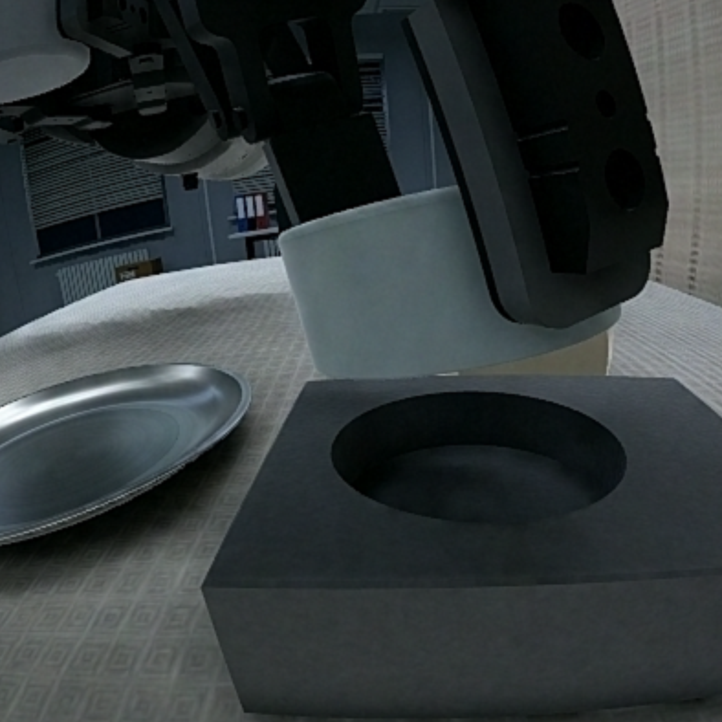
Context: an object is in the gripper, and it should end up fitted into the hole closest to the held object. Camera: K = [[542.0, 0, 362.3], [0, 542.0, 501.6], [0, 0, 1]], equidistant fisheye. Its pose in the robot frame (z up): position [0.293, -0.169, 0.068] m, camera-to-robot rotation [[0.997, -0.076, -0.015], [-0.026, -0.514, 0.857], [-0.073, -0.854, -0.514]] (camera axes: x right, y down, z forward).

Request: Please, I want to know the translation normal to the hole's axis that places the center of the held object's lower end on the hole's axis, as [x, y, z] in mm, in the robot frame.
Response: [2.5, -0.6, 0.0]
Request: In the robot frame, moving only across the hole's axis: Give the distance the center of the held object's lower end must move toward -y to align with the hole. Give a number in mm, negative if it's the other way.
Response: 1
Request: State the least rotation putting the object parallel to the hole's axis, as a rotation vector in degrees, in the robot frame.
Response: [3, 10, 0]
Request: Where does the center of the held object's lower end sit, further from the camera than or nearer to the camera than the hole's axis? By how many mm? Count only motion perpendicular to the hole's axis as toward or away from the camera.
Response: 0 mm
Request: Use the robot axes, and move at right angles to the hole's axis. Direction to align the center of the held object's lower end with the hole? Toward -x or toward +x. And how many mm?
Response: 3 mm +x
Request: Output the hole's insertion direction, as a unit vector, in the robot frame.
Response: [0.00, 0.00, -1.00]
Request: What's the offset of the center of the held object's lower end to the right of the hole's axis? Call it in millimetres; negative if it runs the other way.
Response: -3
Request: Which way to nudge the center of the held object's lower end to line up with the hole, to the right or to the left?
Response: right
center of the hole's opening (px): (479,441)
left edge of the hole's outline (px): (334,438)
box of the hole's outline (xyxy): [331, 391, 626, 523]
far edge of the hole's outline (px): (478,391)
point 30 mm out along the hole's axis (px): (480,273)
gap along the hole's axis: 21 mm
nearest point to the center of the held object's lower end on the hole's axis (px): (480,327)
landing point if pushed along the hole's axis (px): (465,440)
